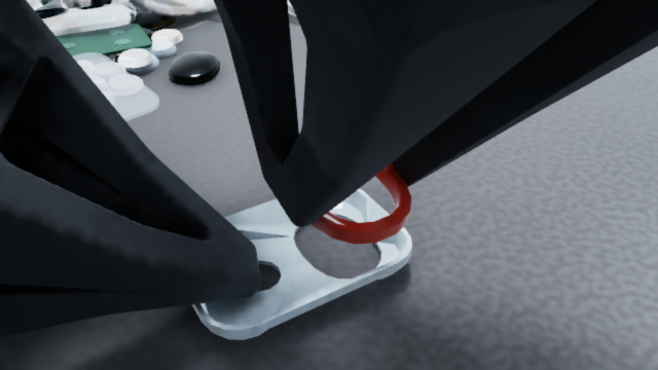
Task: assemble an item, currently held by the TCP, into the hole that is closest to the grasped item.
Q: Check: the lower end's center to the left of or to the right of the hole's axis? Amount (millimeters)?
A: 11.5 mm right
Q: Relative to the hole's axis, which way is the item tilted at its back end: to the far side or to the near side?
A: near side
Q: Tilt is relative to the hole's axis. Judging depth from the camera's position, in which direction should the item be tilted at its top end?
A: Away from the camera's position
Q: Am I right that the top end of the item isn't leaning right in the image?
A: No
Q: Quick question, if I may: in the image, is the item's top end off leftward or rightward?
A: It is off 5.8° rightward.
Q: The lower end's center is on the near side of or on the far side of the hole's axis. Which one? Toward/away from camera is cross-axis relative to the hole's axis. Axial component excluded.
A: near side
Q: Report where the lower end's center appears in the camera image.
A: [344, 193]
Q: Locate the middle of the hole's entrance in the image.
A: [292, 246]
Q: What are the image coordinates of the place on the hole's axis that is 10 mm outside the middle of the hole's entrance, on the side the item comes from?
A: [290, 213]
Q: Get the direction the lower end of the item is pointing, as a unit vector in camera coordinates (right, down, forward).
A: [-0.11, 0.73, 0.67]
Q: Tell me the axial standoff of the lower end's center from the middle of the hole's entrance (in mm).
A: 22.7
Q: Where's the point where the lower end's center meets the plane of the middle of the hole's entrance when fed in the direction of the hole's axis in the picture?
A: [342, 275]
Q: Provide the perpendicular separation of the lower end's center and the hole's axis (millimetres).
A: 15.2
